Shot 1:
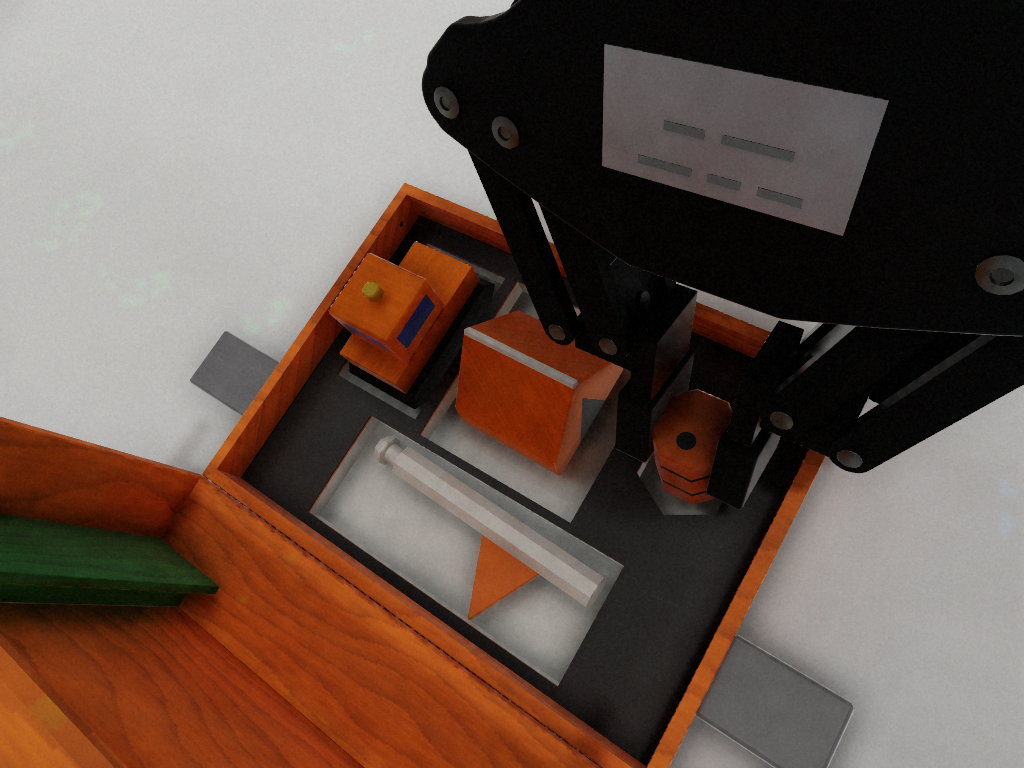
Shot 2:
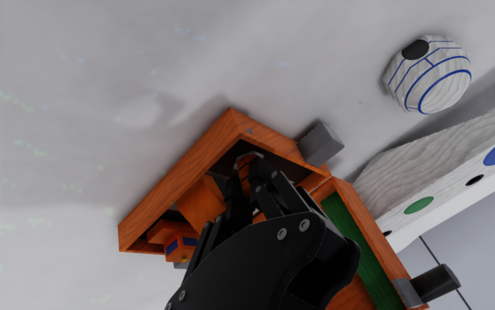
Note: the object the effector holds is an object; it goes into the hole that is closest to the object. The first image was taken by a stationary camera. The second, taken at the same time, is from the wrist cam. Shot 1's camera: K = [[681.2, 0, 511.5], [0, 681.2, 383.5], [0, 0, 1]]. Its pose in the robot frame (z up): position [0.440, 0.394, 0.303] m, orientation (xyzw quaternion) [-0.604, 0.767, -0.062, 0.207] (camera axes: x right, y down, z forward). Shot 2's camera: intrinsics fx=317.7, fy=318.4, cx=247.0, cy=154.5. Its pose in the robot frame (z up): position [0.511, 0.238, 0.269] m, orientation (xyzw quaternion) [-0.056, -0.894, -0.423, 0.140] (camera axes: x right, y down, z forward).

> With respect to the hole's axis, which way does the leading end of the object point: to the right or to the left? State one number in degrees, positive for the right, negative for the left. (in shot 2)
6
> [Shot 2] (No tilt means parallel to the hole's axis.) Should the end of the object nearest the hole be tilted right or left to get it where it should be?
left
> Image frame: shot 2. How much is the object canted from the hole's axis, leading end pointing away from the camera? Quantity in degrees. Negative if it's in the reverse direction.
3
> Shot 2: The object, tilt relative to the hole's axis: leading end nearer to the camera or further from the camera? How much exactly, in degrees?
further, 3 degrees
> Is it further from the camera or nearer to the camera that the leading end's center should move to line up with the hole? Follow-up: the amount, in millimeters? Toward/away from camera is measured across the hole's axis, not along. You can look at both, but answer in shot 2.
further, 2 mm
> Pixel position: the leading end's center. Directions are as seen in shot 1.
[695, 468]
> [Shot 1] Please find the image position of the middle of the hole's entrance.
[686, 471]
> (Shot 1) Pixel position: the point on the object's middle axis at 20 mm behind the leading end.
[694, 429]
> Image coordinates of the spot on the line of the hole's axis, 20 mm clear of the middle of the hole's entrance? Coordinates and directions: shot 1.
[685, 446]
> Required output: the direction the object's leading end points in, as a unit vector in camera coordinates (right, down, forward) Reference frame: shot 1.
[0.24, 0.46, 0.86]
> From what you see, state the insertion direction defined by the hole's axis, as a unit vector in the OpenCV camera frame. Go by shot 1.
[0.24, 0.35, 0.91]
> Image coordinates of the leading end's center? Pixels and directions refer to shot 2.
[249, 162]
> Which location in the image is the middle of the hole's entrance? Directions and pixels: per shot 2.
[248, 162]
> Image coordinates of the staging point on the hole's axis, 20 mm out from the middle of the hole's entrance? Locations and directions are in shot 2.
[259, 189]
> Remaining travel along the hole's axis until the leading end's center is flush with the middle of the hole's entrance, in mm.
2 mm
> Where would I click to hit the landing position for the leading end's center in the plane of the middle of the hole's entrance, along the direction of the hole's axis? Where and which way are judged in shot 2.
[248, 160]
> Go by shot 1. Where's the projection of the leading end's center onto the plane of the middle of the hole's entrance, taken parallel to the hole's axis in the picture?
[695, 469]
